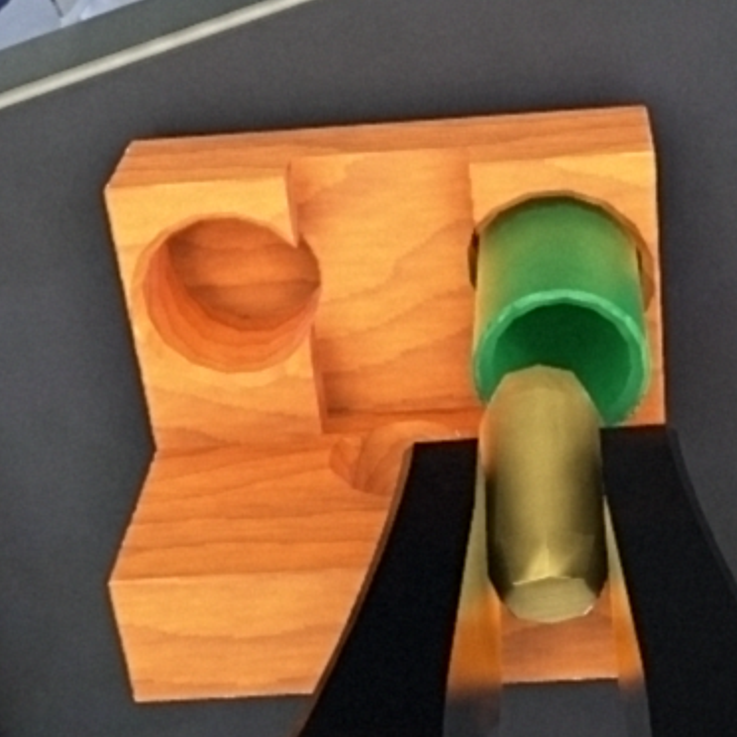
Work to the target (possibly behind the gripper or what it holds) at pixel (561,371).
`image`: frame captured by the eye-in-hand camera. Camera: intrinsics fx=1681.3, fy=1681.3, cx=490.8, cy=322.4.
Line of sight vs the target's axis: 30°
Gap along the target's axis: 6 mm
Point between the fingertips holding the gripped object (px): [546, 507]
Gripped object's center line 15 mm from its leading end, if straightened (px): [540, 474]

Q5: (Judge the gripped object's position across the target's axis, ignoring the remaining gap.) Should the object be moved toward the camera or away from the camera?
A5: away from the camera

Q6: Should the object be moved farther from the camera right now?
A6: Yes

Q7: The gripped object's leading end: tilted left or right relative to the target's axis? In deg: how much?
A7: 1° left
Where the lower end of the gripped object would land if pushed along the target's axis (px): [538, 357]

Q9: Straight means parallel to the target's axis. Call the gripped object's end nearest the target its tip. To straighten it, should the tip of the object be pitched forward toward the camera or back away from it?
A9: The tip should be pitched back away from the camera.

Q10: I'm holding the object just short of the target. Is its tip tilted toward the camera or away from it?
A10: Toward the camera.
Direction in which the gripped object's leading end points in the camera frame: [-0.02, -0.79, 0.61]
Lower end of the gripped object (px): [539, 390]
